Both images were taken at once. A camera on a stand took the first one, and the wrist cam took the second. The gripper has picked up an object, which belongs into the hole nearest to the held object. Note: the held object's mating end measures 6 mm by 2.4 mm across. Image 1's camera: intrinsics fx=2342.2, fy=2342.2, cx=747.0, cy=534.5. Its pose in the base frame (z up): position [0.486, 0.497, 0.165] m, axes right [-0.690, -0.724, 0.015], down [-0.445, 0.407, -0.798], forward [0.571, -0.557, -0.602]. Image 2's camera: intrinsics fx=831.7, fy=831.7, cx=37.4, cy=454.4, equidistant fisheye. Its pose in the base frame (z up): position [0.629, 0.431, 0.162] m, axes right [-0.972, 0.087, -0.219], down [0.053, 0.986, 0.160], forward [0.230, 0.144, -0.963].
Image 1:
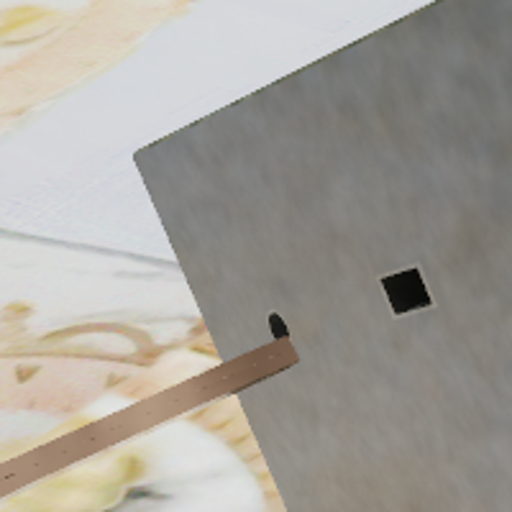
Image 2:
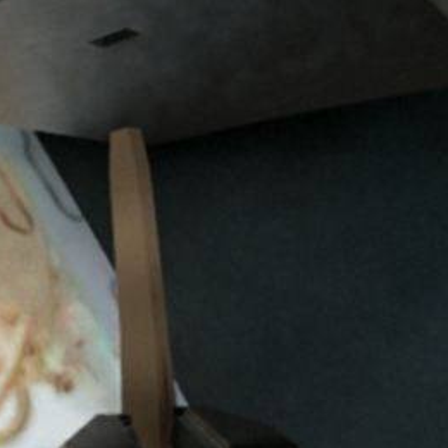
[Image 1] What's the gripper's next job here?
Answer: Turn the object 8° clockwise, as seen from its rear end. Shift the object 0.07 cm toward the top of the picture and 0.05 cm toward the viewer. Then guide it straight in.

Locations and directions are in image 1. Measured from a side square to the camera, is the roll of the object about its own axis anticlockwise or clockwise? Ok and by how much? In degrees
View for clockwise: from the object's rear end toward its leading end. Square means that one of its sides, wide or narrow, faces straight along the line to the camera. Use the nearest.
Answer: Anticlockwise, 4°

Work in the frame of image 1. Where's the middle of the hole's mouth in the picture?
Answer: (406, 291)

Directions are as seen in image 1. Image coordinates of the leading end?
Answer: (287, 352)

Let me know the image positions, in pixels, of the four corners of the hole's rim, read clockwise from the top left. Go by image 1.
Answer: (380, 278), (417, 267), (432, 304), (395, 315)

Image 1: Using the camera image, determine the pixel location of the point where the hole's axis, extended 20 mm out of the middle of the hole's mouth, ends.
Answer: (219, 372)

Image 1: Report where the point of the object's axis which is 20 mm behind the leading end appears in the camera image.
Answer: (88, 443)

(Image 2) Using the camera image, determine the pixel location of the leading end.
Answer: (125, 130)

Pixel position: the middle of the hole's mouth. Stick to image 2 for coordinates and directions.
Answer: (114, 38)

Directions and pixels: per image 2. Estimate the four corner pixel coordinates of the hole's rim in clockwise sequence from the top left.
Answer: (85, 42), (126, 27), (143, 33), (103, 47)

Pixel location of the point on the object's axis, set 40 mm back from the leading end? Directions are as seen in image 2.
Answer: (151, 427)

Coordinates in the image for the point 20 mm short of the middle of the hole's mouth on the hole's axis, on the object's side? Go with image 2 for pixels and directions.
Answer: (129, 179)

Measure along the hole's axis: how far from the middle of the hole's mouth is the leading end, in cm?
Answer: 1.31 cm

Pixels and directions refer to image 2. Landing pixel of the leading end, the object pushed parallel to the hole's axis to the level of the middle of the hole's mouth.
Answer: (115, 40)

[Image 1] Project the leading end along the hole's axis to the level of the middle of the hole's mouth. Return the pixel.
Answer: (406, 299)

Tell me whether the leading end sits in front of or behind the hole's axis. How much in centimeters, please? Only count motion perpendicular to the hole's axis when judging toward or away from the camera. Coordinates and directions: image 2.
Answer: Behind, 0.09 cm
